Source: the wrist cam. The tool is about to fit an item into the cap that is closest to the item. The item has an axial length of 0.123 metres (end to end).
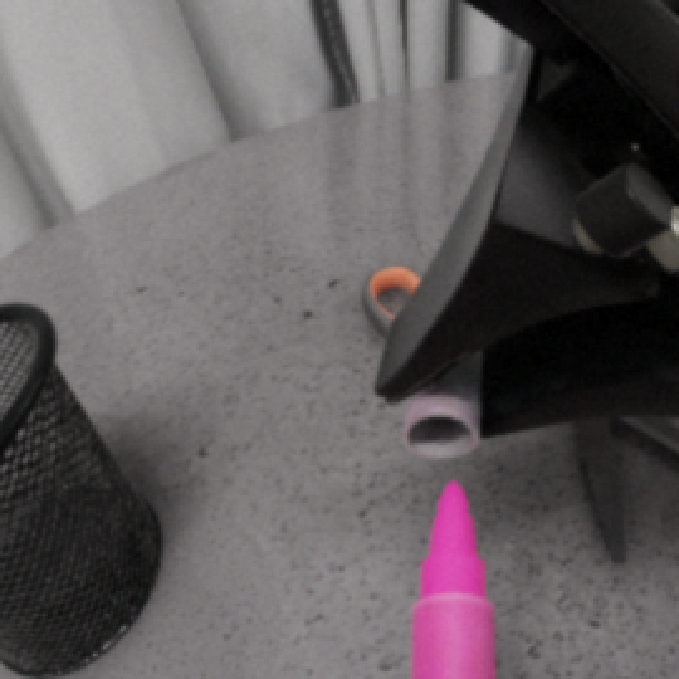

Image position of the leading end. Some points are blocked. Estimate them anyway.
(453, 482)
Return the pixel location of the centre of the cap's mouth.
(440, 437)
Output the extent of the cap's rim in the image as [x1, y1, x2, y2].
[408, 416, 472, 456]
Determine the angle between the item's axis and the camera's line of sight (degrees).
63
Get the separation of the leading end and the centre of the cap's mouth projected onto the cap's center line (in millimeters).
7
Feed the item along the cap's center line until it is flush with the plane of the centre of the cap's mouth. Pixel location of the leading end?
(454, 452)
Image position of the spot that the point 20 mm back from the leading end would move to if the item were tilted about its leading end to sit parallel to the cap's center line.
(450, 573)
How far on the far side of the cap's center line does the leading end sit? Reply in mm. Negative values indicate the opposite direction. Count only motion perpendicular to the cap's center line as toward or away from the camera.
5
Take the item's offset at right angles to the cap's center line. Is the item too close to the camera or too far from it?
Too far
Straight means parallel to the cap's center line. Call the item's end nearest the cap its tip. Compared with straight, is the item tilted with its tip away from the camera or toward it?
It's tilted with its tip toward the camera.
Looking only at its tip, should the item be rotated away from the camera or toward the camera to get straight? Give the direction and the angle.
Away from the camera, 8°
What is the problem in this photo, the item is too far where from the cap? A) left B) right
B
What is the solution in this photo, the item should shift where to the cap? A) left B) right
A
